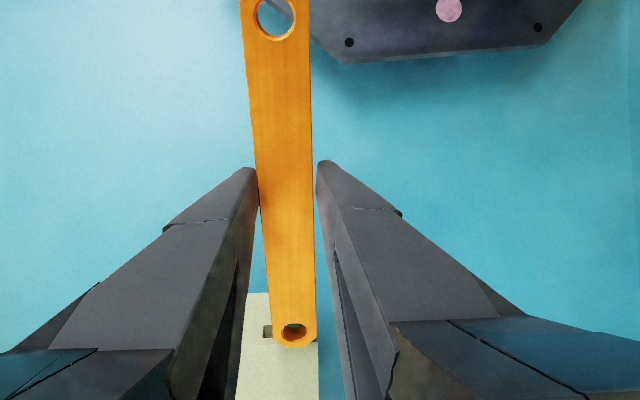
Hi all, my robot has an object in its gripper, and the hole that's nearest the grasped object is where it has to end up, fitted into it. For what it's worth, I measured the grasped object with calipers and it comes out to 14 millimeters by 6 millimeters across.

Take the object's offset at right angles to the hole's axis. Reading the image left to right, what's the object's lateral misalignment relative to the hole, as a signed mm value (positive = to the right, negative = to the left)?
+4 mm
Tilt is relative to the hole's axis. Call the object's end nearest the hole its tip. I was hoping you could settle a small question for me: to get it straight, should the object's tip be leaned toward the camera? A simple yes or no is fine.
Yes
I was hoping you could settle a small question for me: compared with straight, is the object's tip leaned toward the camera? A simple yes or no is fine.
No
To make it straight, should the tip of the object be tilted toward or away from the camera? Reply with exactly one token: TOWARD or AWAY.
TOWARD
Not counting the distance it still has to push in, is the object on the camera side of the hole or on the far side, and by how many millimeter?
On the camera side, 8 mm.
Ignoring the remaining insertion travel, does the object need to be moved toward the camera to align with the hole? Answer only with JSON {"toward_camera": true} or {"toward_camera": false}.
{"toward_camera": false}
